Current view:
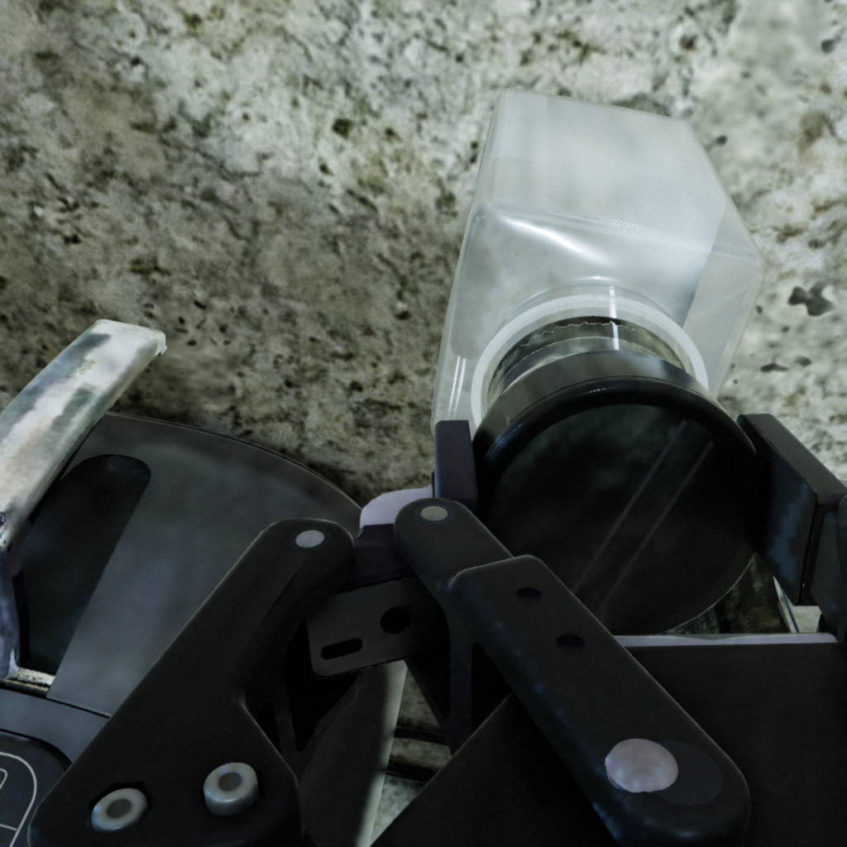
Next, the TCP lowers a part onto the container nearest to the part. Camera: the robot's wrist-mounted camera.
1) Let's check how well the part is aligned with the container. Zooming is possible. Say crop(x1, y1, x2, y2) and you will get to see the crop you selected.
crop(340, 230, 810, 700)
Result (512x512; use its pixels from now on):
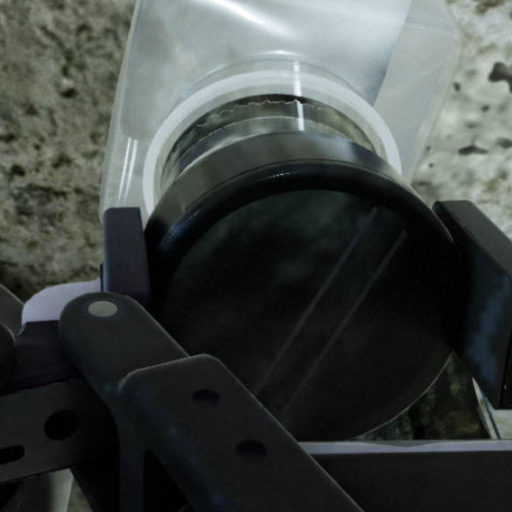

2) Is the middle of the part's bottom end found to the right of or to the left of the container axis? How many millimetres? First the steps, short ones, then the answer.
Leading end at x=281, y=268, container at x=272, y=229
Gap along the axis ≈ 16.6 mm
Pushed straight on, it lands at x=277, y=218
Its miss has a component of 6.5 px right
Scale that way ≈ 4.99 px/mm
Offset = 6.5 / 4.99 = 1.3 mm
So: Right, 1.3 mm

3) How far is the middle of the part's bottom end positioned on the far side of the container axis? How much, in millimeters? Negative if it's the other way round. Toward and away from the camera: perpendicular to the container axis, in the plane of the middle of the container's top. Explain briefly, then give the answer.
Leading end at x=281, y=268, container at x=272, y=229
Gap along the axis ≈ 16.6 mm
Pushed straight on, it lands at x=277, y=218
Its miss has a component of 10.9 px to the near side
Scale that way ≈ 3.99 px/mm
Offset = 10.9 / 3.99 = 2.7 mm
So: -2.7

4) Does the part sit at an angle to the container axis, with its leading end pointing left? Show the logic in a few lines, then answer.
Leading end at x=281, y=268
10 mm back along its center line: x=291, y=293
If it were straight, that would be at x=284, y=303
The difference has a component of 8.1 px right
At about 5.74 px/mm, that's 8.1 / 5.74 = 1.4 mm
Its rear end leans asin(1.4 / 10) = 8° that way, so its leading end points left
So: Yes

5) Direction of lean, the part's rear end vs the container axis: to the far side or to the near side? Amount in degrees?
Near side, 11°
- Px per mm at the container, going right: 5.0
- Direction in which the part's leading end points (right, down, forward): [0.02, -0.38, 0.92]
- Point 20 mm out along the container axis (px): x=276, y=291
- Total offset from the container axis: 3.0 mm
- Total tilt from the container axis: 14°
